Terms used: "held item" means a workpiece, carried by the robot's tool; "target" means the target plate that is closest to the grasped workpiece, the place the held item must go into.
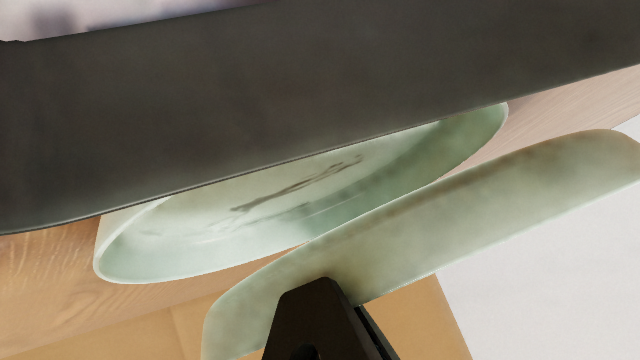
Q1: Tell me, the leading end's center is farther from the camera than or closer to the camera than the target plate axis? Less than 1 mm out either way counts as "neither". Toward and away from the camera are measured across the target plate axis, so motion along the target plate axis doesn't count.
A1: Closer
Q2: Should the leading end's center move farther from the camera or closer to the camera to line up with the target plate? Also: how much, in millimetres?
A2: Farther, 10.2 mm
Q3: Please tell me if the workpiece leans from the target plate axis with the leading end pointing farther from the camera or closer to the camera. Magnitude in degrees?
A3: 0°
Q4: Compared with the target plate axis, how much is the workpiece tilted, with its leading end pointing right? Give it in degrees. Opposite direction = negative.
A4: -1
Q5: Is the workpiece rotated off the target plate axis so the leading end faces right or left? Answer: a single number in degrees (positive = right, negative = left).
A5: -1
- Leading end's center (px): [400, 228]
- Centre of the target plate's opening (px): [312, 206]
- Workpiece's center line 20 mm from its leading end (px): [421, 272]
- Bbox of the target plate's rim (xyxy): [100, 96, 503, 282]
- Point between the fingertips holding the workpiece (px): [314, 292]
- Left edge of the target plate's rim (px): [132, 282]
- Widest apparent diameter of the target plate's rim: 434 px
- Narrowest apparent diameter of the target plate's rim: 101 px
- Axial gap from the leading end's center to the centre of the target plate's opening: 25.4 mm
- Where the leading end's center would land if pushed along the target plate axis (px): [376, 174]
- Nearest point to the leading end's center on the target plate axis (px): [333, 258]
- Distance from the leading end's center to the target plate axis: 33.5 mm
